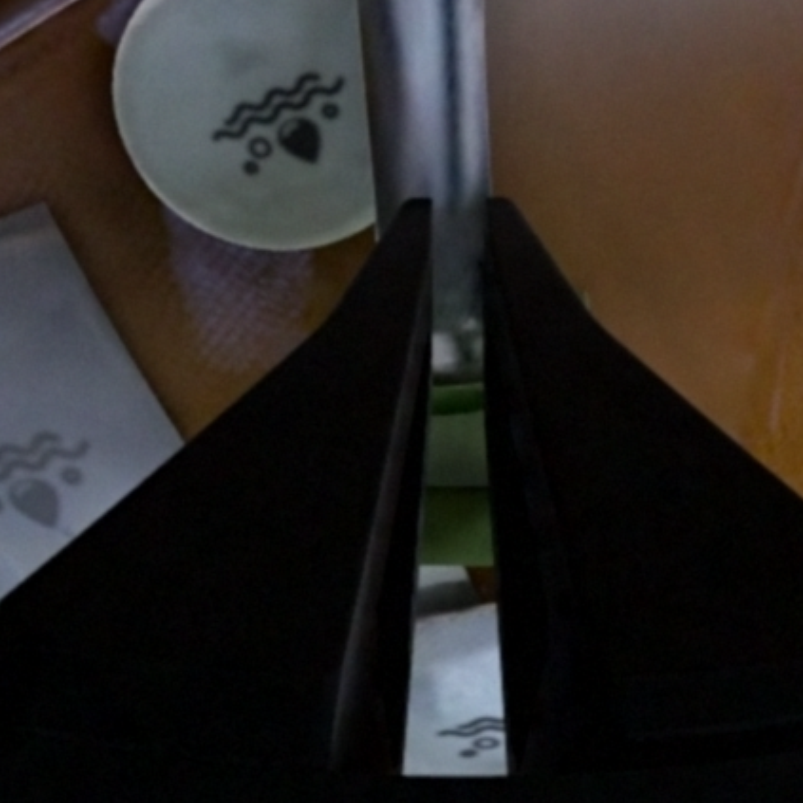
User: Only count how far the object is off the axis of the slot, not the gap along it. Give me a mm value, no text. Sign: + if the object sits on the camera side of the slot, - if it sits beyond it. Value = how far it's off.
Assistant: -2
